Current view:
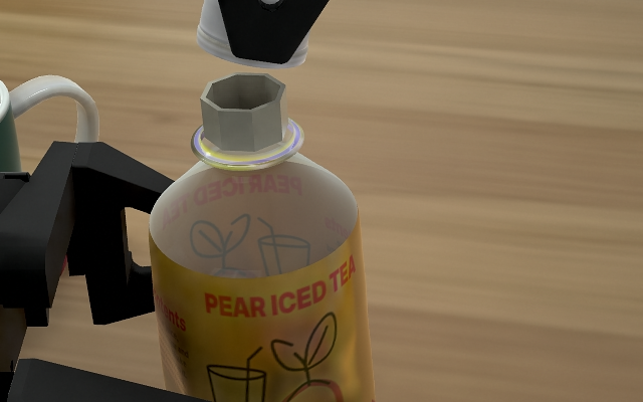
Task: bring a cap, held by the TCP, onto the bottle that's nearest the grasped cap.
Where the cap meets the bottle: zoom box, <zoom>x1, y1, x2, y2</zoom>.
<zoom>150, 0, 330, 180</zoom>
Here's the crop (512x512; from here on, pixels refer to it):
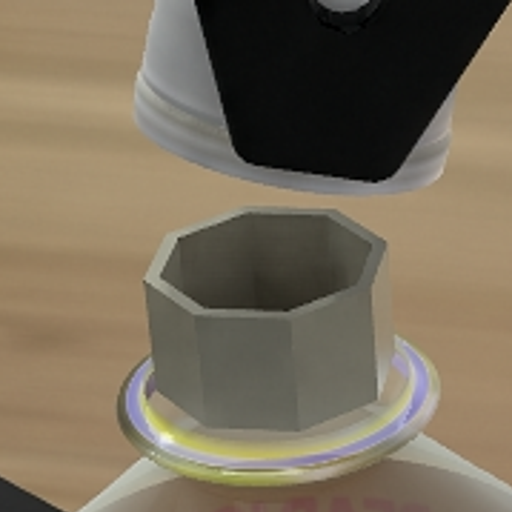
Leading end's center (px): [289, 138]
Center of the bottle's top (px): [266, 260]
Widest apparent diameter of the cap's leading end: 317 px
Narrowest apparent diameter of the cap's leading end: 97 px
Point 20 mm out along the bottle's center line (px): [249, 72]
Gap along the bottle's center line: 13.1 mm
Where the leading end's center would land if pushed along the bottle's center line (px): [299, 260]
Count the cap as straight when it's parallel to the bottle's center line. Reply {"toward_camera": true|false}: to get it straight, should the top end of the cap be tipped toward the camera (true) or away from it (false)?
{"toward_camera": true}
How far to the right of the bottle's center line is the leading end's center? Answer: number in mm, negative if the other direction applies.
3.1
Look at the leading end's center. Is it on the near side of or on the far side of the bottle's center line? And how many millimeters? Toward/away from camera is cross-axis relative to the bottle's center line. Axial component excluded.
Near side, 0.5 mm
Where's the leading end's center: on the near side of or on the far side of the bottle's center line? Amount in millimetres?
Near side, 0.5 mm
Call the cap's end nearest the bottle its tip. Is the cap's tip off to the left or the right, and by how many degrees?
The left, 14°
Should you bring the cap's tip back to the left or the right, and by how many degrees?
The right, 14°
